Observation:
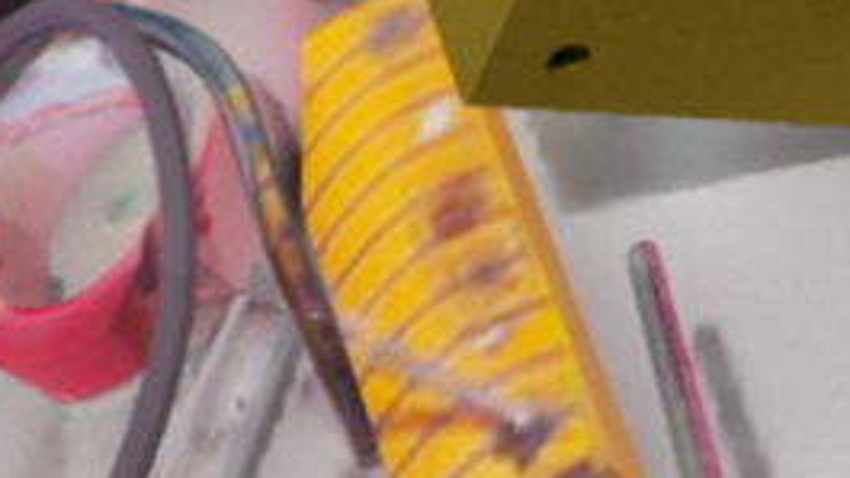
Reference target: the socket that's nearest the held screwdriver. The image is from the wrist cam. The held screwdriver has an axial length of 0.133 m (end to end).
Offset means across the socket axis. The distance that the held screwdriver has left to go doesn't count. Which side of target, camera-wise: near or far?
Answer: Far.
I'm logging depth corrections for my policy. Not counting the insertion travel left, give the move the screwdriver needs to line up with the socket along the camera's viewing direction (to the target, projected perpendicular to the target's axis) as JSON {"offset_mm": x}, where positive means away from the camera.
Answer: {"offset_mm": -8}
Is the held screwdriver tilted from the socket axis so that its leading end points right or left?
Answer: Right
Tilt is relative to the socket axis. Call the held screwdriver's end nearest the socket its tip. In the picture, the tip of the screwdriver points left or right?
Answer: right
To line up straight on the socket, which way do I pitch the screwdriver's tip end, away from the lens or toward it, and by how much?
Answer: Toward the lens, 16°
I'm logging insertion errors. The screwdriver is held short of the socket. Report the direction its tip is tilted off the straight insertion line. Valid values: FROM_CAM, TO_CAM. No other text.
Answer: FROM_CAM
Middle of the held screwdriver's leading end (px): (641, 253)
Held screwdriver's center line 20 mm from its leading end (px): (678, 377)
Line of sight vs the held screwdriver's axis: 39°
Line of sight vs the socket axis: 49°
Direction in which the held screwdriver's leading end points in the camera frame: [-0.09, -0.47, 0.88]
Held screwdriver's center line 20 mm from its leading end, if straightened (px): (703, 406)
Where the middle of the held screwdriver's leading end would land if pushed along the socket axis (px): (580, 104)
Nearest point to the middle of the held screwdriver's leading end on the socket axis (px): (630, 210)
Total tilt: 17°
